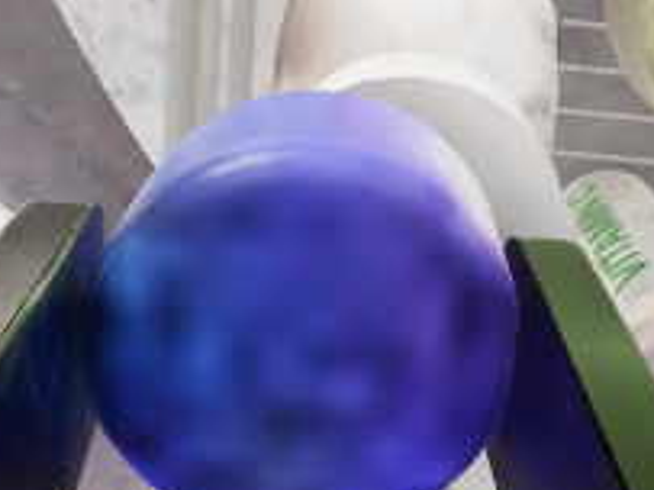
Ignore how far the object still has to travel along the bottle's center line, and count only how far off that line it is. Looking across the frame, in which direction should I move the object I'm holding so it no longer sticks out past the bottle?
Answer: To the right.
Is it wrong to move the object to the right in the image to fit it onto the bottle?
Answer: No
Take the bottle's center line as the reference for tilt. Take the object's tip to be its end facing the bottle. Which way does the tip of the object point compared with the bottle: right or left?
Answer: Left
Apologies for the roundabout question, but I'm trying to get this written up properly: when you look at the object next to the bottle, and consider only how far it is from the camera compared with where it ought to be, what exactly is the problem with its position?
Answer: It's too far from the camera
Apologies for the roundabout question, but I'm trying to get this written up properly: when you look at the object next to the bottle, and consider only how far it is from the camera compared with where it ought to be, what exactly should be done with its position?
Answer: Move it closer to the camera
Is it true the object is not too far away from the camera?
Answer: No
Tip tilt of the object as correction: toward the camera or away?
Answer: As correction, the tip should be tilted 5.1° away from the camera.
